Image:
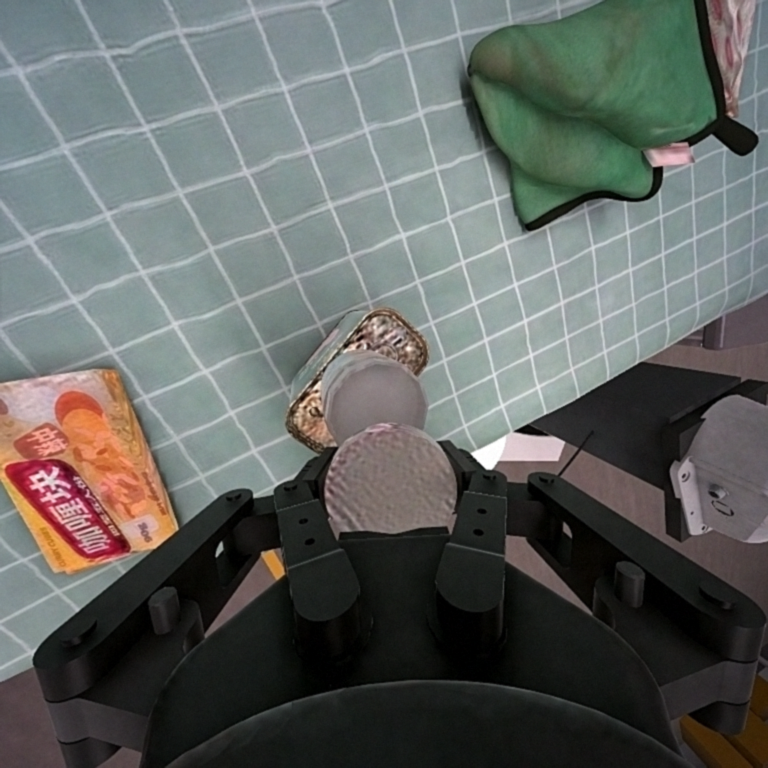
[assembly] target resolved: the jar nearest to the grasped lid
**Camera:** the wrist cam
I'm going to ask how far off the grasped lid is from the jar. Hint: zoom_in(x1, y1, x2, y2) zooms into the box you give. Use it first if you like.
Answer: zoom_in(160, 300, 520, 660)
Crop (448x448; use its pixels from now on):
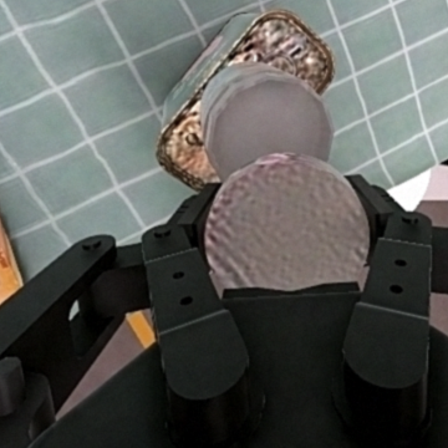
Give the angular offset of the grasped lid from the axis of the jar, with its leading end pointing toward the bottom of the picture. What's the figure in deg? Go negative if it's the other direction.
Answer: 4
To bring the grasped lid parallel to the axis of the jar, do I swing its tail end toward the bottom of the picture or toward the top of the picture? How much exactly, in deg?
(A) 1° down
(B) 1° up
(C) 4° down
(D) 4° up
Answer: C
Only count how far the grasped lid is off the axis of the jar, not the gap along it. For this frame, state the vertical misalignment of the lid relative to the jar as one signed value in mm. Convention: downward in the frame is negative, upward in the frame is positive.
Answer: -28 mm
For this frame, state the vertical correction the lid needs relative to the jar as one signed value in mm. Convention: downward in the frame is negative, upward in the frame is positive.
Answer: +28 mm
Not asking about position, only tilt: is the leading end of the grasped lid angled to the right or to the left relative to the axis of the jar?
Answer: right
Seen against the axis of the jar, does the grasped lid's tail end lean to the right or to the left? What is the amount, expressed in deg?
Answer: 15° left
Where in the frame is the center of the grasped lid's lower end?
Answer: [286, 225]
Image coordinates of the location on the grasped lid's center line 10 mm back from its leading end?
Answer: [287, 241]
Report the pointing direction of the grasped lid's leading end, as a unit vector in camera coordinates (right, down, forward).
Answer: [-0.01, -0.18, 0.98]
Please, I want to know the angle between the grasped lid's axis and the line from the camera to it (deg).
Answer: 29
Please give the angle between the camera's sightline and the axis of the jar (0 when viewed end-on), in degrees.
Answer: 25
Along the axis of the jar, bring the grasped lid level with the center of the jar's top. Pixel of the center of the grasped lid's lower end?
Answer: [276, 207]
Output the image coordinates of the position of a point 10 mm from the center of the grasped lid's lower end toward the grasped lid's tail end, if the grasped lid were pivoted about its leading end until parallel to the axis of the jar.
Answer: [295, 242]
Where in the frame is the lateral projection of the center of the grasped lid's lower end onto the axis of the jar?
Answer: [283, 153]
